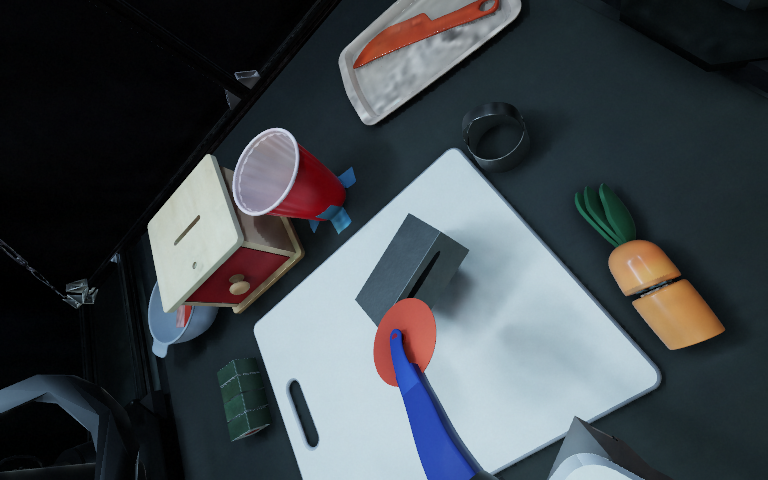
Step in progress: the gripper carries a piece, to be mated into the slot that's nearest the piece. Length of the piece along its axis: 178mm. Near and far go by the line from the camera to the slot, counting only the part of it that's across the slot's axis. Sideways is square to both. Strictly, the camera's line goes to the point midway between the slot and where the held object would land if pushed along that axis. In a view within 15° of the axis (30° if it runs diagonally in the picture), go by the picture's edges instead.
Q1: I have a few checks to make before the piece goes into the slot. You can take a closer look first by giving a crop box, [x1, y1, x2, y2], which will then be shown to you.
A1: [300, 170, 610, 480]
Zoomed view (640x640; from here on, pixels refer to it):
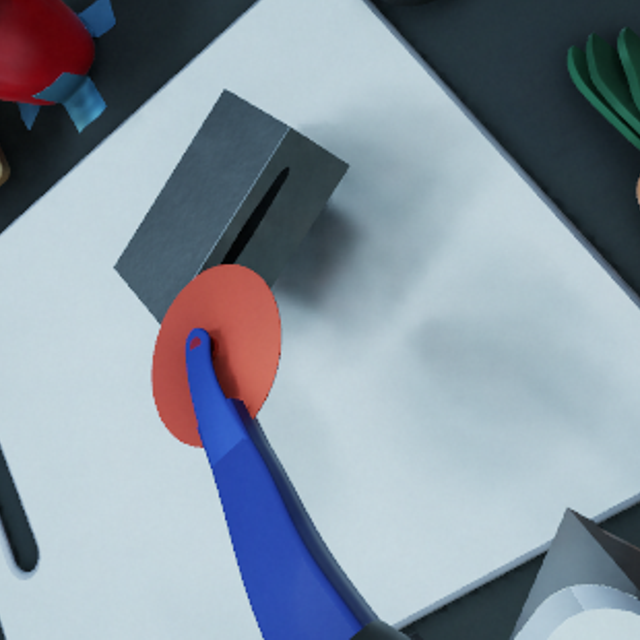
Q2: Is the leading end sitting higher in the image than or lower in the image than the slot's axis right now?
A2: Lower
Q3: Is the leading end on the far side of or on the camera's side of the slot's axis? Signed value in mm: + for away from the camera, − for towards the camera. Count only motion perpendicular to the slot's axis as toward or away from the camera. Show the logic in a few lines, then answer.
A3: Leading end at (180, 292), slot at (245, 234)
Gap along the axis ≈ 3.5 mm
Pushed straight in, it lands at (176, 286)
Its miss has a component of 15.1 px towards the camera
Scale that way ≈ 1.79 px/mm
Offset = 15.1 / 1.79 = 8.4 mm
Answer: -8.4
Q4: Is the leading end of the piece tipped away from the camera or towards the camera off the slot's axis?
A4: Away
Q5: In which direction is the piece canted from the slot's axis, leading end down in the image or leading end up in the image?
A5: Up
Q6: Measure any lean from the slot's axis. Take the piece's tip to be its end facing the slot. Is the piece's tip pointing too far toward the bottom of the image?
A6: No
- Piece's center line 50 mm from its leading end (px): (235, 396)
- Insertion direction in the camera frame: [-0.50, -0.39, 0.78]
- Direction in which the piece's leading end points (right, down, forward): [-0.34, -0.49, 0.80]
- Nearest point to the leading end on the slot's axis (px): (250, 239)
